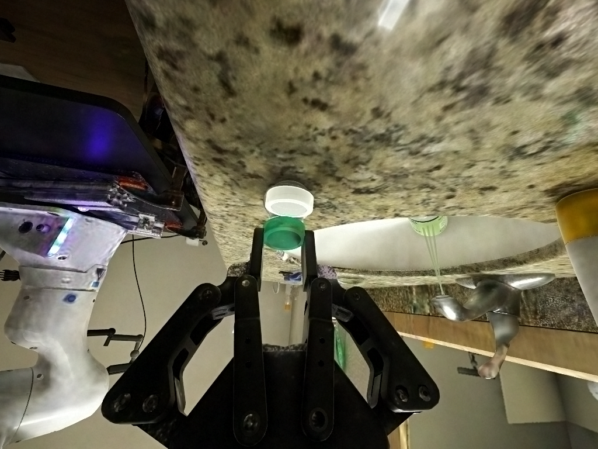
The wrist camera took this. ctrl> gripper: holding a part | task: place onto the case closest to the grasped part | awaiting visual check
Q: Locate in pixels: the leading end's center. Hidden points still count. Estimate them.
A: (284, 229)
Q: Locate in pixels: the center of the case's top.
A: (286, 221)
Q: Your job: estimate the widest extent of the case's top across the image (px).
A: 34 px
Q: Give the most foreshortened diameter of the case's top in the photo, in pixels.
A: 11 px
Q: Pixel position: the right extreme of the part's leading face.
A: (305, 230)
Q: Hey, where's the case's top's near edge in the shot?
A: (286, 215)
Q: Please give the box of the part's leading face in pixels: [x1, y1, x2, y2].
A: [262, 215, 305, 240]
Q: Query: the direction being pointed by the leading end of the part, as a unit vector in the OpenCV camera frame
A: [-0.02, -0.81, 0.59]
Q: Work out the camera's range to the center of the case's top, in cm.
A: 17.9 cm
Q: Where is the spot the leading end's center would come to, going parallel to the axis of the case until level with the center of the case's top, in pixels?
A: (285, 216)
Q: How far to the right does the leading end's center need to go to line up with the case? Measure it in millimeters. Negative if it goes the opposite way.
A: 1
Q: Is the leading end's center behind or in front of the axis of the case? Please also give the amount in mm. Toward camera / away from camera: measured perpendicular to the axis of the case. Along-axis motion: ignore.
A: Hard to tell from this view: somewhere between 20 mm in front and 9 mm in front. A closer look or another angle would help.
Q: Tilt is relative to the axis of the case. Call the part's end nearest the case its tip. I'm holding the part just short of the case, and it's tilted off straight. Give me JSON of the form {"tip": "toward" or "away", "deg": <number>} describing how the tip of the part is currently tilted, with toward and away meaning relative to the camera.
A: {"tip": "away", "deg": 18}
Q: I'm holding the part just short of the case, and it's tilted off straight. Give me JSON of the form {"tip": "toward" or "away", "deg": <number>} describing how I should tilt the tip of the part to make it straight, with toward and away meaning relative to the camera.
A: {"tip": "toward", "deg": 18}
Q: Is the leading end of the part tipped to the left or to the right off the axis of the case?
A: Left
